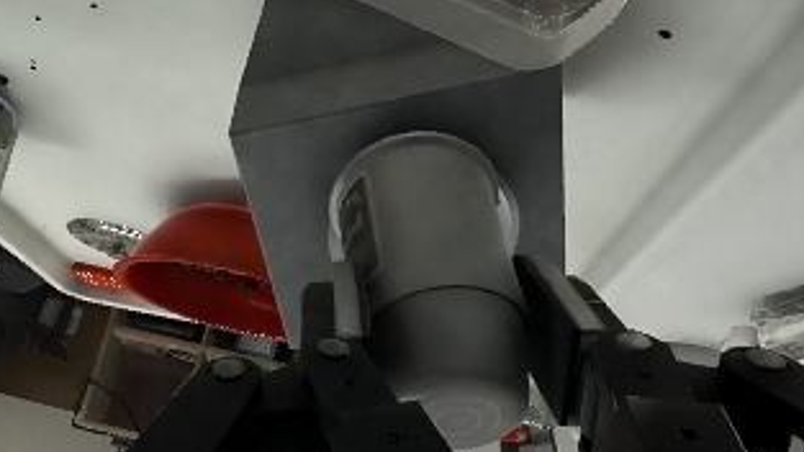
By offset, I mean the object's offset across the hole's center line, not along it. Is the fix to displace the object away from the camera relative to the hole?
Yes
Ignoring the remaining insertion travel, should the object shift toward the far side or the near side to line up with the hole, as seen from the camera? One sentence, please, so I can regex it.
It should shift toward the far side.
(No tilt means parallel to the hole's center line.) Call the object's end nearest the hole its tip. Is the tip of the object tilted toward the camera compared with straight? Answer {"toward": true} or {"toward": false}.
{"toward": true}
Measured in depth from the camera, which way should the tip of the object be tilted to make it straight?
Away from the camera
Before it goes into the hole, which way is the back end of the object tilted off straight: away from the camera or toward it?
The back end is tilted 10° away from the camera.
